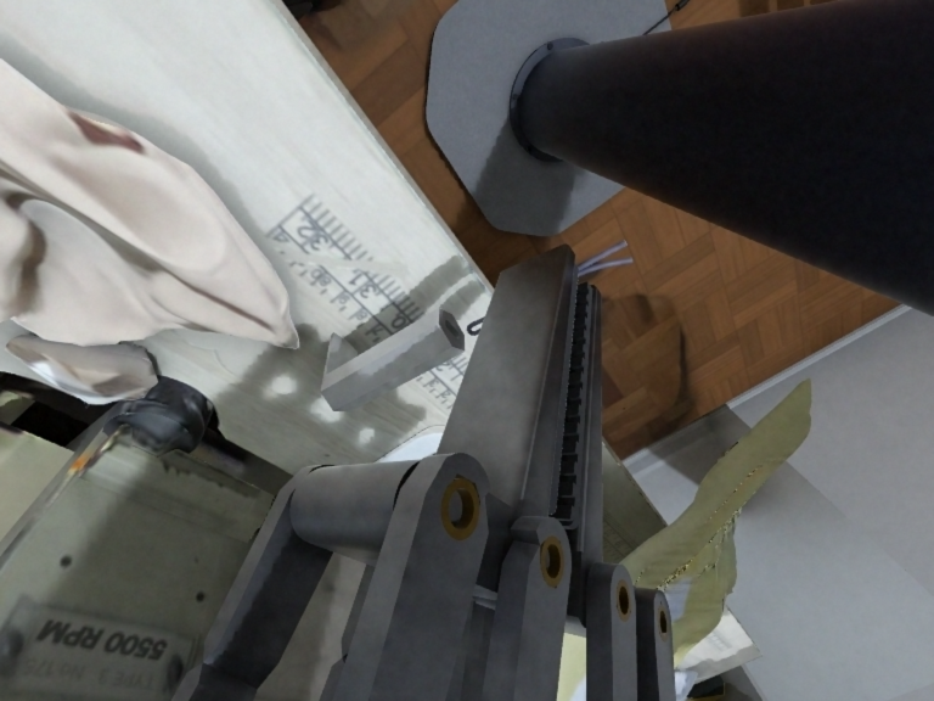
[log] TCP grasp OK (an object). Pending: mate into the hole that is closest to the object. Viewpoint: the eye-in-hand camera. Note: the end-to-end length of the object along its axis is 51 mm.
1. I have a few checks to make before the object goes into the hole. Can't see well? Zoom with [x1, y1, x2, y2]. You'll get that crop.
[400, 270, 530, 400]
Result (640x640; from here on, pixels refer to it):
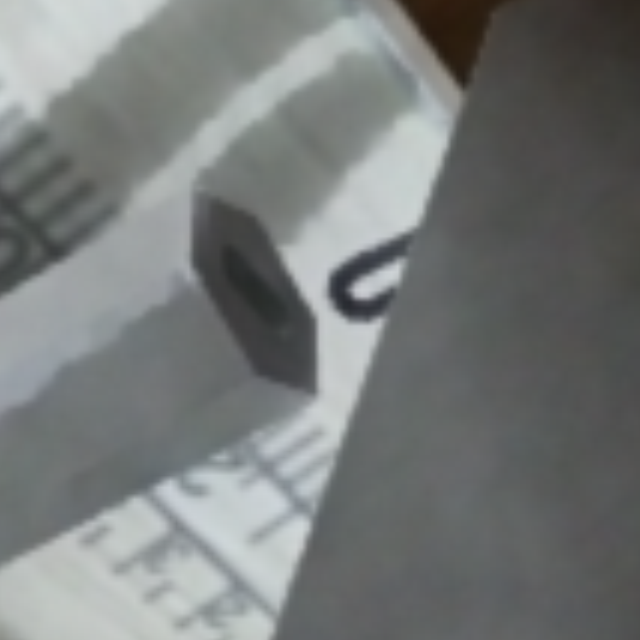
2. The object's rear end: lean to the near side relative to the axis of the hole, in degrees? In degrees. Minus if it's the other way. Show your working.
If it were straight, the object would be seen about 70° from end-on
It's seen about 62° from end-on
Its rear end leans 70 - 62 = 8° to the near side, so its leading end points to the far side
Answer: 8
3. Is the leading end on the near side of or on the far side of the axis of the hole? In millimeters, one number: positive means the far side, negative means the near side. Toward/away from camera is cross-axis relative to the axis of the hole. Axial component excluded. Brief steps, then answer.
Leading end at (333, 307), hole at (256, 292)
Gap along the axis ≈ 3.9 mm
Pushed straight in, it lands at (282, 334)
Its miss has a component of 2.2 px to the far side
Scale that way ≈ 5.91 px/mm
Offset = 2.2 / 5.91 = 0.4 mm
Answer: 0.4
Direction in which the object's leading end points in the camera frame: [-0.78, 0.40, 0.49]
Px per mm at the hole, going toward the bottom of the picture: 15.7
